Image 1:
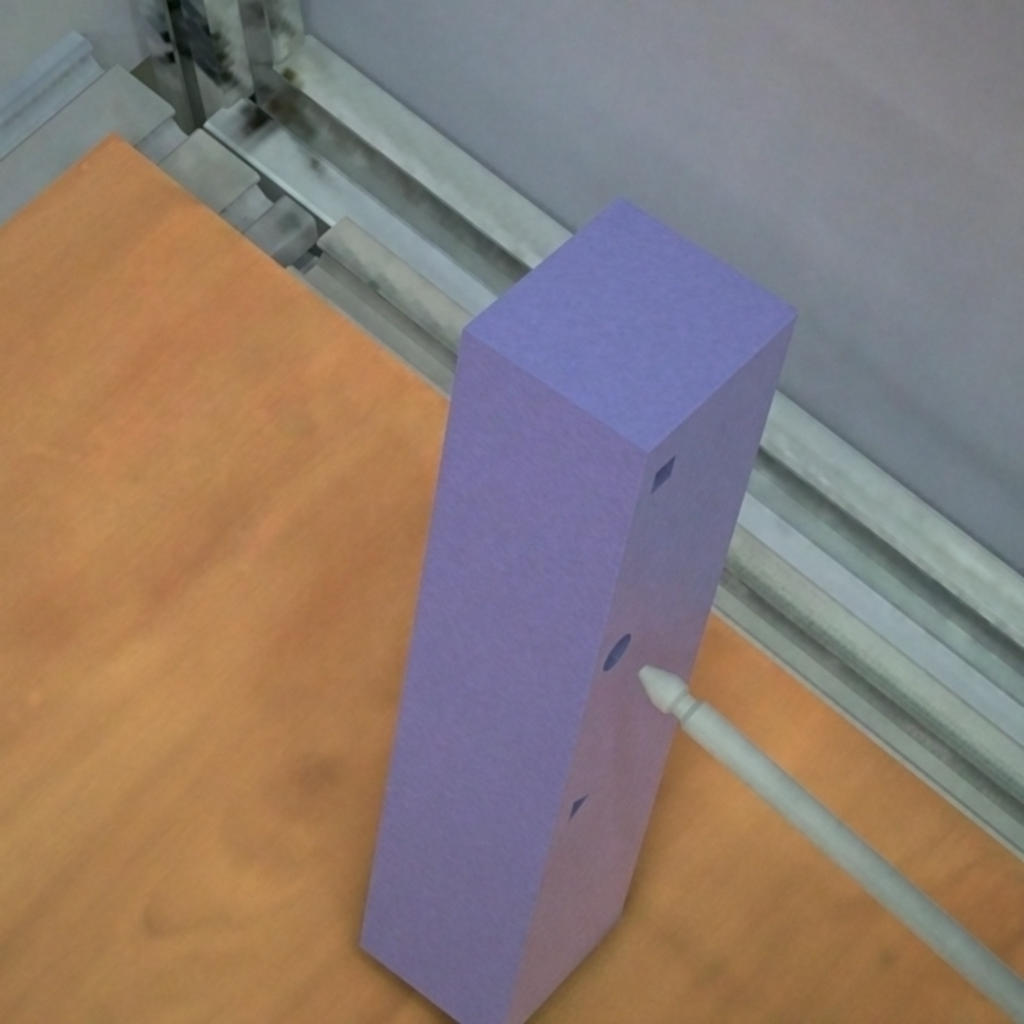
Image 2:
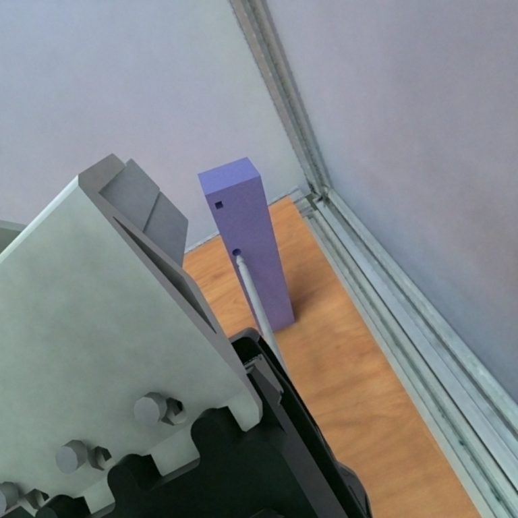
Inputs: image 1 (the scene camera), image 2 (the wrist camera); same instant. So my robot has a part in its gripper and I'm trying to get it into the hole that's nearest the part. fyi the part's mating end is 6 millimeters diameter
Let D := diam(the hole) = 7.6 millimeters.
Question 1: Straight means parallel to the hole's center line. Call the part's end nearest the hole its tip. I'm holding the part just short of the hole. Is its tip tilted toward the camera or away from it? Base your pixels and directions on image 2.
Toward the camera.

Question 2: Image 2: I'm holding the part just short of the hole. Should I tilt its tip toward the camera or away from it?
Away from the camera.

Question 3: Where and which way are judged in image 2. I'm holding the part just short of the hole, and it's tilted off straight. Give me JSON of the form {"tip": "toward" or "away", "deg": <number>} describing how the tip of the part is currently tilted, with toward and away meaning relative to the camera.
{"tip": "toward", "deg": 11}
